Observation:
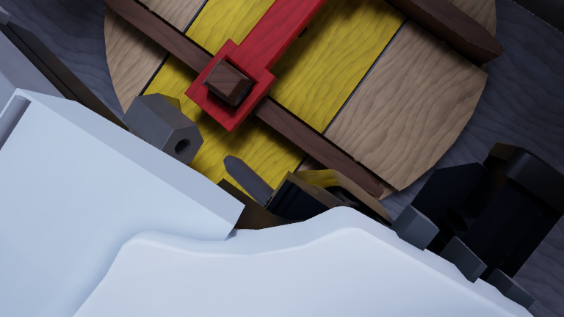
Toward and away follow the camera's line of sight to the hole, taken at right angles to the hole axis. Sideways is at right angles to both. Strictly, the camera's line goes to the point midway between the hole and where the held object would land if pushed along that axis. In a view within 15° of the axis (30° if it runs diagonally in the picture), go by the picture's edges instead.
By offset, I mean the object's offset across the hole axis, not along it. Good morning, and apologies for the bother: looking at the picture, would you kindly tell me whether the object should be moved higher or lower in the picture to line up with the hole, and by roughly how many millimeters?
Lower, by 8.0 mm
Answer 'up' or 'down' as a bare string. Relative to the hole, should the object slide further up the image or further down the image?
down
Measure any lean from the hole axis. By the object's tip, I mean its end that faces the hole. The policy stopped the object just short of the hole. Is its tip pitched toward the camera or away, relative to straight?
Its tip is pitched away from the camera.
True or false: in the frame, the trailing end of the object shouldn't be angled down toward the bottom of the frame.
True
